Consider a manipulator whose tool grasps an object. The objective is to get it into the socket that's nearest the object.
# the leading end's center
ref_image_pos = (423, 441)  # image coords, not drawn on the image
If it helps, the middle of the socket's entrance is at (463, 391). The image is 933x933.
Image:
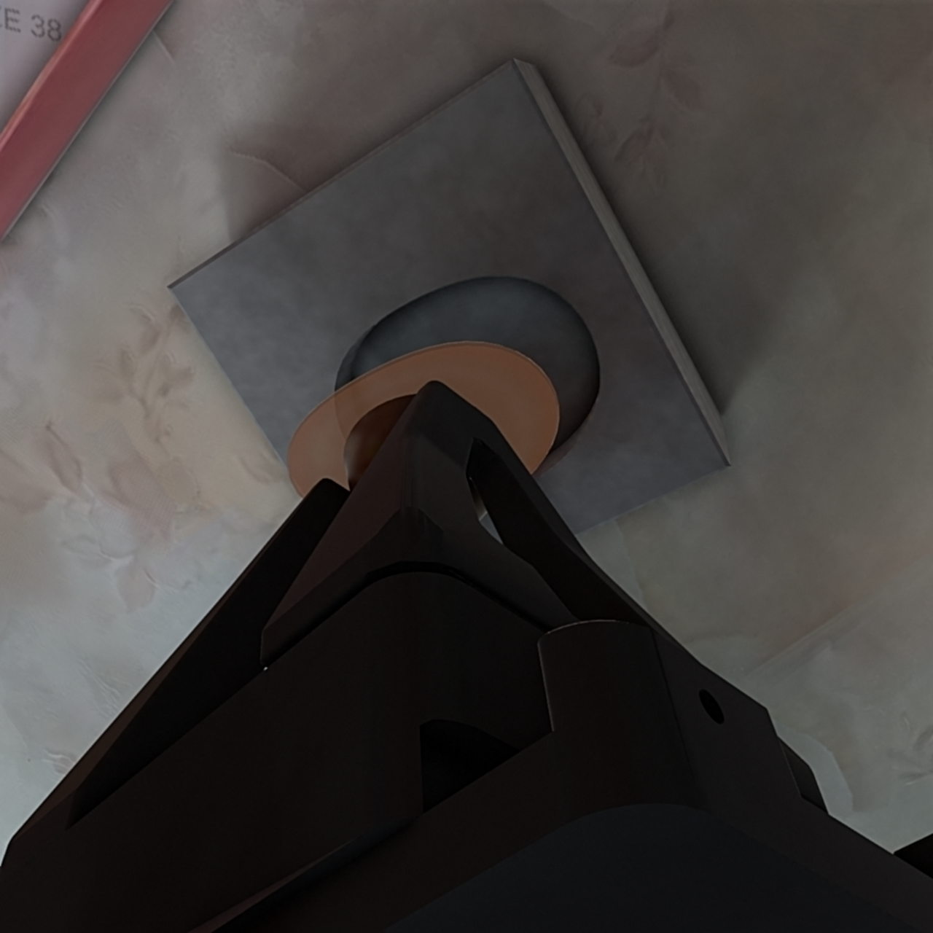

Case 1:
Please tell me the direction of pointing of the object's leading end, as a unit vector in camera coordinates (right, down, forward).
[-0.12, -0.67, 0.73]

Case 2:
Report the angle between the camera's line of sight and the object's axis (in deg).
40.9

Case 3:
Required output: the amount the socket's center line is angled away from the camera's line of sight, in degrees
19.3

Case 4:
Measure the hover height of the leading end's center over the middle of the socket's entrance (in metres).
0.0098

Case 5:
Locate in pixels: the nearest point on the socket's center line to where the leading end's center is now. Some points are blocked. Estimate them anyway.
(452, 407)

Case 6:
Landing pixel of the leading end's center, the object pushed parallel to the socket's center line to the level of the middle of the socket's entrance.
(435, 424)

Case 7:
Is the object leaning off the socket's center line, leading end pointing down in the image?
no

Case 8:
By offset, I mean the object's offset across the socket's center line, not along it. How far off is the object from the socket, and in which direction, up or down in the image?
6.6 mm down

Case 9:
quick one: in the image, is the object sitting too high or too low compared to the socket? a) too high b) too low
b

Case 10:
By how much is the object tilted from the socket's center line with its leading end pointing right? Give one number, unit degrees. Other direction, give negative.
-17.0

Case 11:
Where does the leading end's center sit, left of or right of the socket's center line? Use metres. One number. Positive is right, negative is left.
-0.0054
